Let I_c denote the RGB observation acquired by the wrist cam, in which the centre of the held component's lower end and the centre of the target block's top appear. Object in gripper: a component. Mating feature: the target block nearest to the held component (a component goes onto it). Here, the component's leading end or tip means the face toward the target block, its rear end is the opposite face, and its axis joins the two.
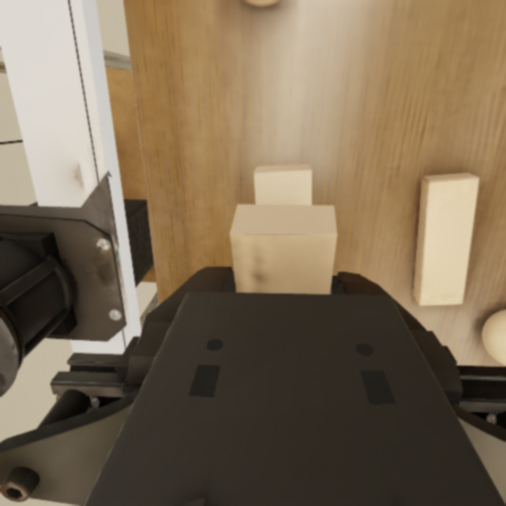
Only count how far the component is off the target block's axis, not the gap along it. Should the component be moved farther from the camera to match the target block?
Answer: Yes

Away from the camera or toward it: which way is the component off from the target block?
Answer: toward

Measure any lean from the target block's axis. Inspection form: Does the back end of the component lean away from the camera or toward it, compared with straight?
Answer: The back end leans 15.5° away from the camera.

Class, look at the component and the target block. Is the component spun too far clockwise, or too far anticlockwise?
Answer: clockwise
